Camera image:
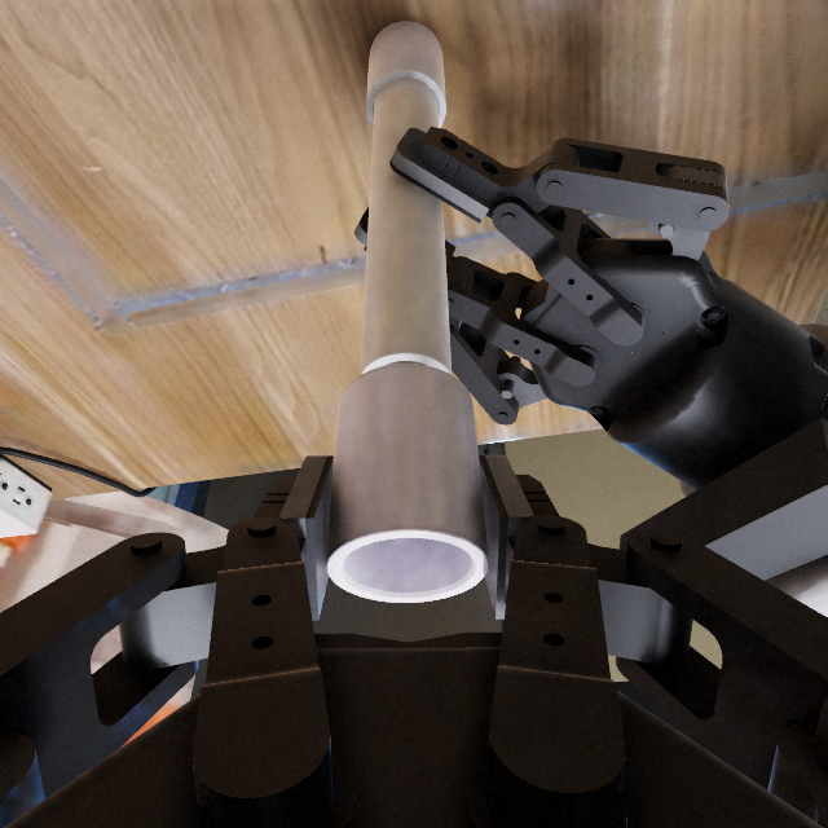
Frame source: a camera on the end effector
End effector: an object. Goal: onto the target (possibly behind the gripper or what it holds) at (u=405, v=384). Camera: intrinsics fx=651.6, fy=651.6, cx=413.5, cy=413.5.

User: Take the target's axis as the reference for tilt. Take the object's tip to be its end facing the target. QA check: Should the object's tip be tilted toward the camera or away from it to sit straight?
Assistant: The tip should be tilted 3° toward the camera.
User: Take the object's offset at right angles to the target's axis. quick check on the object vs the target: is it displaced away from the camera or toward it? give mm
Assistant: toward the camera, 16 mm
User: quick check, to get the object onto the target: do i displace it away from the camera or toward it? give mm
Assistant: away from the camera, 16 mm
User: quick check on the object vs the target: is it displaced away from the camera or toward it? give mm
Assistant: toward the camera, 16 mm
